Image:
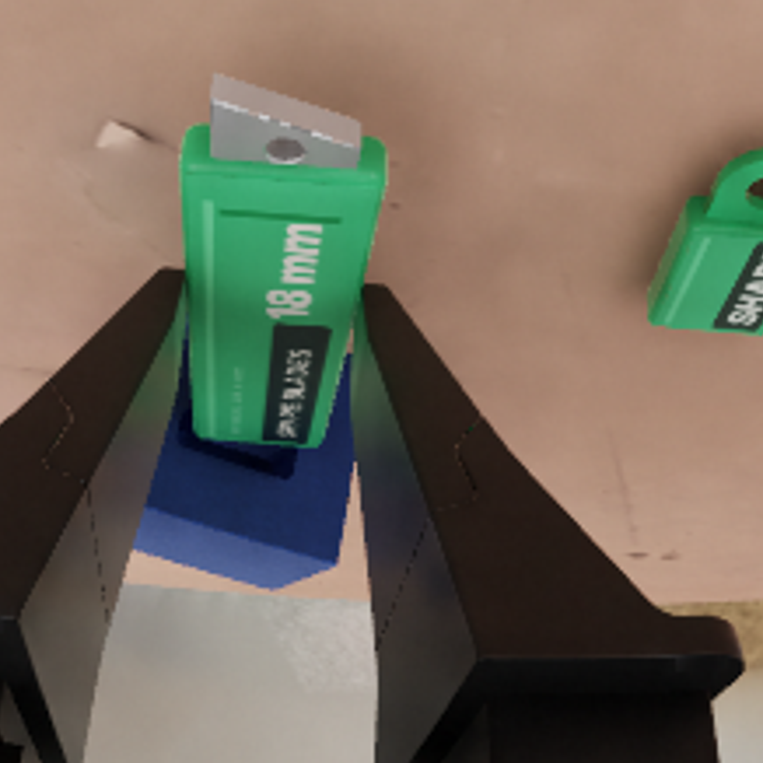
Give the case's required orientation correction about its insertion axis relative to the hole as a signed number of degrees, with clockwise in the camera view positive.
6°
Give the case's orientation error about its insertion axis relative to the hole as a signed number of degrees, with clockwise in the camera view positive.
-6°
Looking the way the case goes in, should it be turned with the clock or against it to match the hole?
With it
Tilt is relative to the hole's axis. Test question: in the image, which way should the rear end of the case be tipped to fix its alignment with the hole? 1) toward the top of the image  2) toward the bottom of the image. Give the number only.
2
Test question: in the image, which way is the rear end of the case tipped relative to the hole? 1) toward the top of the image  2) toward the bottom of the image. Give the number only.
1
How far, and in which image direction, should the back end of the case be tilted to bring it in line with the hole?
20° to the right
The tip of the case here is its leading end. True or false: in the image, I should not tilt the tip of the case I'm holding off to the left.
False
